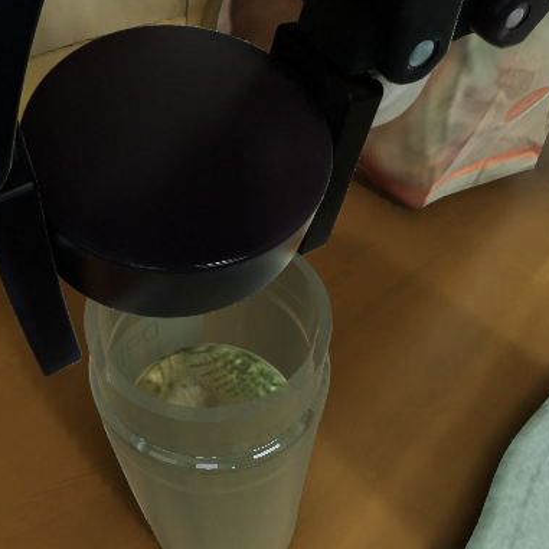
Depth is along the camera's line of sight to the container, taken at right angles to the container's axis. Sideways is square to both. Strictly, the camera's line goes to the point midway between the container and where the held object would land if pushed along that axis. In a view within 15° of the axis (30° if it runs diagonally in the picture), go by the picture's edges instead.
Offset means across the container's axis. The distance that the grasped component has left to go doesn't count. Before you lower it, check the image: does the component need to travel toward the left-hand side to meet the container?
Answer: No
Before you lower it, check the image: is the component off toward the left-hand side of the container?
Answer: Yes
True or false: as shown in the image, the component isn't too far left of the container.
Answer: False
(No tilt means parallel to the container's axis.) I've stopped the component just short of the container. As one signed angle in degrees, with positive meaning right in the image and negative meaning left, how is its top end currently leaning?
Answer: 5°
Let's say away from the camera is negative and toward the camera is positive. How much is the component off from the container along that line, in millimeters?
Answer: -12.9 mm
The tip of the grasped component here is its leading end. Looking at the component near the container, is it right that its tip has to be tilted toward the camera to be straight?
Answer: Yes
